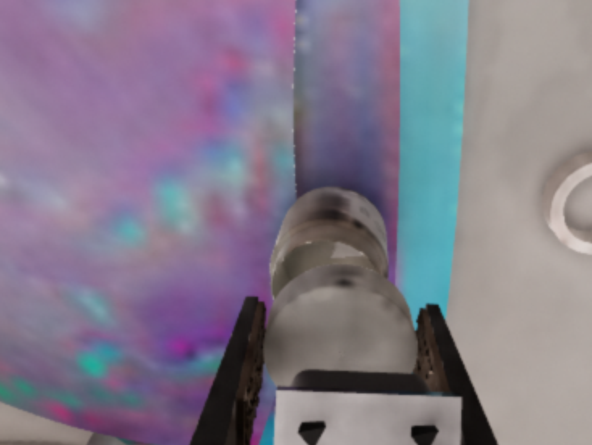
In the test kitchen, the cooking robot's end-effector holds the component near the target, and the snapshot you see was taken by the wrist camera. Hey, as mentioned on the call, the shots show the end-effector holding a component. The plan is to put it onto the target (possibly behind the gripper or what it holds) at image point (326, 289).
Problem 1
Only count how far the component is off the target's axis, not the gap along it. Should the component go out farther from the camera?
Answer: Yes

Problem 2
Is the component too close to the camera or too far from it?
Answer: Too close

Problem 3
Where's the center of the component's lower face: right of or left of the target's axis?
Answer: right

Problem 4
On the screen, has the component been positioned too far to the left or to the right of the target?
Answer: It has been positioned too far to the right.

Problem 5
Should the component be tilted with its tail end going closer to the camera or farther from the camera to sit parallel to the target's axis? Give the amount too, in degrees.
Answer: 2 degrees farther

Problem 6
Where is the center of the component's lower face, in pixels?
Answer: (339, 326)

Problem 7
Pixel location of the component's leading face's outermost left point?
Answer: (267, 321)

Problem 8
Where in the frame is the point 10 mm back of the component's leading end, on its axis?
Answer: (340, 344)

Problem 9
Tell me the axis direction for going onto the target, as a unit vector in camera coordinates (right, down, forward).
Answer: [0.05, -0.36, 0.93]

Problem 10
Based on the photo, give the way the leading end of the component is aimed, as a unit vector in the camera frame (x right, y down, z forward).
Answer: [-0.01, -0.34, 0.94]

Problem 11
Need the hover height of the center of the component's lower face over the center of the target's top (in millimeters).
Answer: 30.9

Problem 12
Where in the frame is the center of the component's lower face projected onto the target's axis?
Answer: (320, 336)

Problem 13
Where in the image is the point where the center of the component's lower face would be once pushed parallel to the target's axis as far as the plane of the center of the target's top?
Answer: (343, 280)
